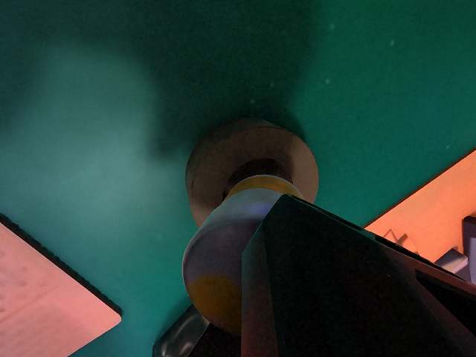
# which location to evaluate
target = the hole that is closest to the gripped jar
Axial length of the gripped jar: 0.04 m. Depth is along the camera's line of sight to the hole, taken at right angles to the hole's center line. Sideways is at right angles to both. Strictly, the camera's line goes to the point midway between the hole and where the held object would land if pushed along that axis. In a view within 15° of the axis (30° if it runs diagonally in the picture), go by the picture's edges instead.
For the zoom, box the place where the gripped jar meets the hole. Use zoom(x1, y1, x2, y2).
zoom(170, 140, 340, 310)
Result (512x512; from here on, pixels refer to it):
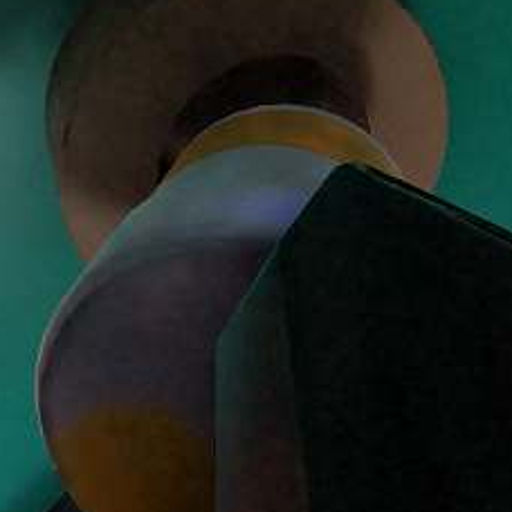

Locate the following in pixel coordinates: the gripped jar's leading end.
(285, 222)

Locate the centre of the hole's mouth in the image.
(267, 165)

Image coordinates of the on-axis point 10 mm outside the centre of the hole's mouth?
(294, 198)

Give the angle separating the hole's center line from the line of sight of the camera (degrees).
33°

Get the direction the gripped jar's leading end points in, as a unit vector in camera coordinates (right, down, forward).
[0.20, -0.30, 0.93]

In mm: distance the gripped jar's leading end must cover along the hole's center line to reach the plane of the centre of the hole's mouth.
15 mm

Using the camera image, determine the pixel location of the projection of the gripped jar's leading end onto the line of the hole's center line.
(309, 216)

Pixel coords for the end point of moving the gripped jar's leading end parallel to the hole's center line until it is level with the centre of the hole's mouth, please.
(246, 169)

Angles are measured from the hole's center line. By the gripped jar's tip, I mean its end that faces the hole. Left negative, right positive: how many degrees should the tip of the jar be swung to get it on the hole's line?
-19°

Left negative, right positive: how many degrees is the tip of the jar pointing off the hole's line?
19°

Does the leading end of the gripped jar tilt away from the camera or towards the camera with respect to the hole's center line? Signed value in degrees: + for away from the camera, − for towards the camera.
21

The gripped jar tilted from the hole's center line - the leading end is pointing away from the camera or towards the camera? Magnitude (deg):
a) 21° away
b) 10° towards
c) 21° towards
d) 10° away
a

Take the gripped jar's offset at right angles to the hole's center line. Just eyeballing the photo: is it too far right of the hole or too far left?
It's too far left.

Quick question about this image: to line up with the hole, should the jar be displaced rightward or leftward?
It should be displaced rightward.
